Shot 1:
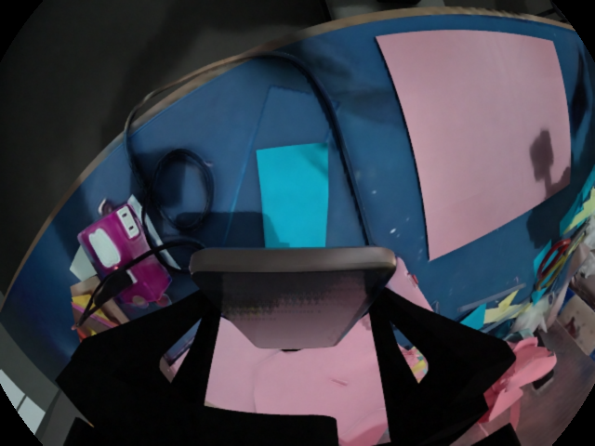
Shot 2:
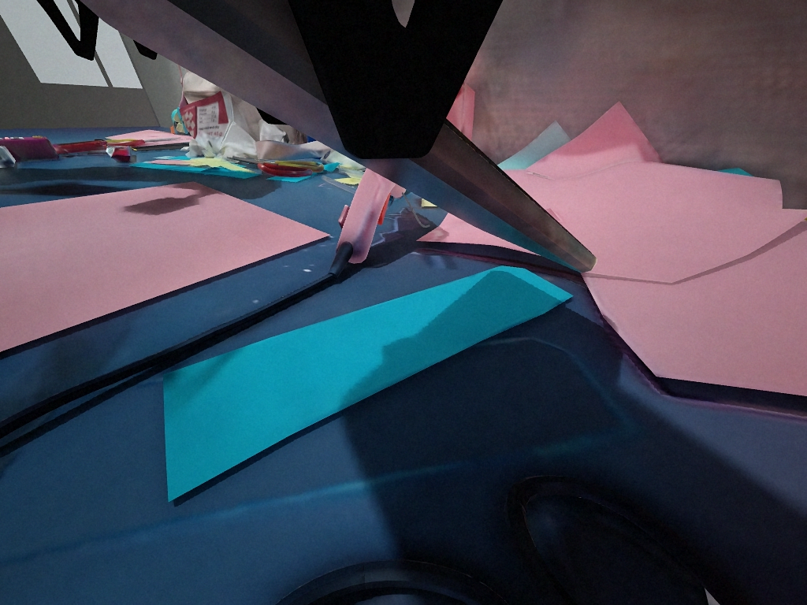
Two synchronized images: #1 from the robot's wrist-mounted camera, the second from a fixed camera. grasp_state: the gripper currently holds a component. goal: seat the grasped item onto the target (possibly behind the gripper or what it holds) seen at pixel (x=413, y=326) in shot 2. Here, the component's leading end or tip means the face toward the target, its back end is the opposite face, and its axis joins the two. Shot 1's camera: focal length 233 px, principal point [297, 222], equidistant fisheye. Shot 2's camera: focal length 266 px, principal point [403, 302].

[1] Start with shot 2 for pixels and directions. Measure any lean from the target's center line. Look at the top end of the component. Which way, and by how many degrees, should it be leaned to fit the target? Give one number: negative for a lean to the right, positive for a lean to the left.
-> +22°
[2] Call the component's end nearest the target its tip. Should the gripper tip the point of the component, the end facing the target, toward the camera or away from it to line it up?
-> Away from it
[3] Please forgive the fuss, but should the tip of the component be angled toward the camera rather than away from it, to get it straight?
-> No
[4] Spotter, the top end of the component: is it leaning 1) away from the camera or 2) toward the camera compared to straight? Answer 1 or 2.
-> 1
